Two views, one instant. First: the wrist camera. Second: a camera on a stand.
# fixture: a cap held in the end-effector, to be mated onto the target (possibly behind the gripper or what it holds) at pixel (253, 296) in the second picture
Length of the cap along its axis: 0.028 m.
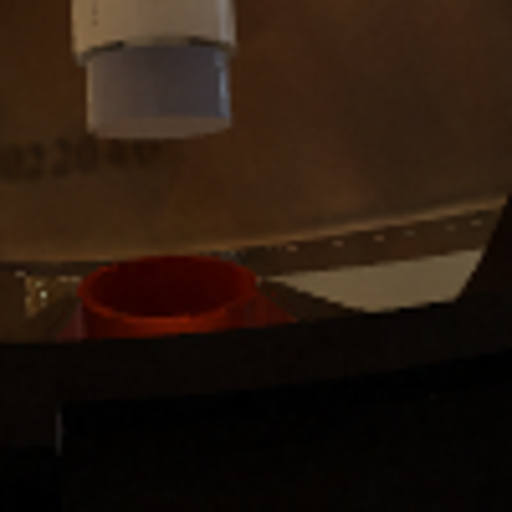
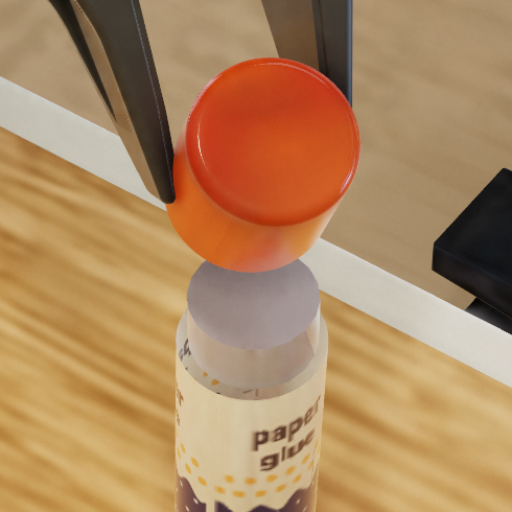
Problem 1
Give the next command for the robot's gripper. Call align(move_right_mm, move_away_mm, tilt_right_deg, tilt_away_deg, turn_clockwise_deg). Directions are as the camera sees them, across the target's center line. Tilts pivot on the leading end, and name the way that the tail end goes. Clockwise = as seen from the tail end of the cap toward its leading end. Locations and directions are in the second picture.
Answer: align(0.9, -1.9, -7, 23, 0)
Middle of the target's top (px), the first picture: (161, 128)
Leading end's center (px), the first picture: (167, 285)
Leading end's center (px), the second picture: (248, 190)
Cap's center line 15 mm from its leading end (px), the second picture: (260, 162)
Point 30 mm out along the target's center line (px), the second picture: (254, 178)
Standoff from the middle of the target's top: 24.8 mm
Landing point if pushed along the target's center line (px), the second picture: (247, 287)
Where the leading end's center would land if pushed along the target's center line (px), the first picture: (159, 126)
